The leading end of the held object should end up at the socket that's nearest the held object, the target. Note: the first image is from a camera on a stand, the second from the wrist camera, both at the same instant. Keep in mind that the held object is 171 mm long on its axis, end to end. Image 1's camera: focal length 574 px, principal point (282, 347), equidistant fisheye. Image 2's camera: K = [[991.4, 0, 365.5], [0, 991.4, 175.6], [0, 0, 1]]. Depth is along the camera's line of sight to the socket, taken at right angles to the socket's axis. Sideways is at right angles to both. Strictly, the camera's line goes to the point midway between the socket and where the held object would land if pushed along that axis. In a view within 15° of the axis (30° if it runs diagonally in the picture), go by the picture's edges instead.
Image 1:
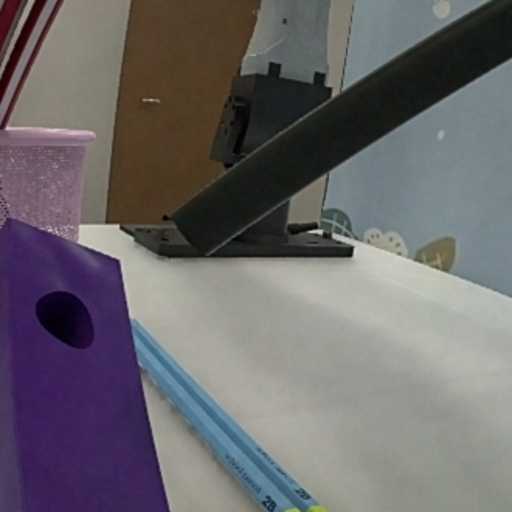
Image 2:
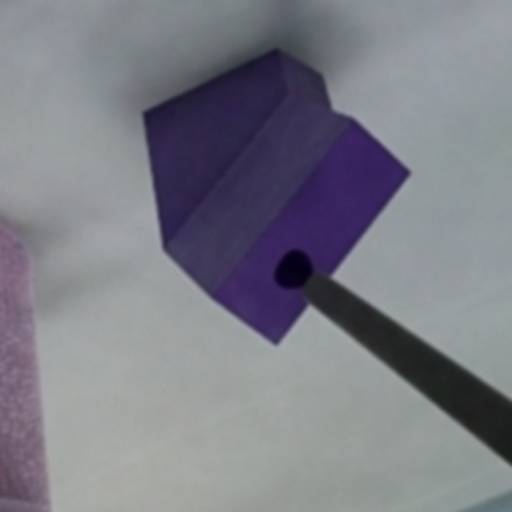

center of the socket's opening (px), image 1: (66, 318)
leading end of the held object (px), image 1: (191, 230)
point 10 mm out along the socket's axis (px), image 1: (105, 276)
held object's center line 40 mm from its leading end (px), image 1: (464, 48)
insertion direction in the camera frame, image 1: [-0.72, 0.52, 0.45]
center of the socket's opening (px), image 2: (294, 270)
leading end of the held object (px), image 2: (318, 289)
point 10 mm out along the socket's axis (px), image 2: (311, 283)
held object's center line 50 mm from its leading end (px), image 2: (412, 358)
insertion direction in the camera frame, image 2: [-0.45, -0.21, 0.87]
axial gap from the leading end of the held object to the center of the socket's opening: 22.2 mm
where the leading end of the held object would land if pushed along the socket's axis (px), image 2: (279, 259)
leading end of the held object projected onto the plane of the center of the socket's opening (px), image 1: (94, 325)
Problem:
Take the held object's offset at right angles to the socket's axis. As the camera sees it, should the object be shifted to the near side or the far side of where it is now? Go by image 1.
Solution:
the near side
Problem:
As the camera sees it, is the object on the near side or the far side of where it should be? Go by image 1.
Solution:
the far side
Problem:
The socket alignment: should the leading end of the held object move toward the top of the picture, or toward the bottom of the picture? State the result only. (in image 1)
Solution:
up
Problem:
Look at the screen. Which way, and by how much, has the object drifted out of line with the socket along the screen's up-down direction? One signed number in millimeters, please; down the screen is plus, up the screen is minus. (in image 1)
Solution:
+3.7 mm
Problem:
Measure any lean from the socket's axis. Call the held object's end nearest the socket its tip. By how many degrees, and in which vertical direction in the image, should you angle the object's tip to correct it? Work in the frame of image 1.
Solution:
6° down
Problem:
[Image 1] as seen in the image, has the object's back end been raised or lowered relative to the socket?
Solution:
it's been lowered.
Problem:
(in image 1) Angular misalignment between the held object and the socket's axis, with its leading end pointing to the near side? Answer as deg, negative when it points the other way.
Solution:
5
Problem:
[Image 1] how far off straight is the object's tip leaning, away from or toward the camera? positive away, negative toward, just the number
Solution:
-5°
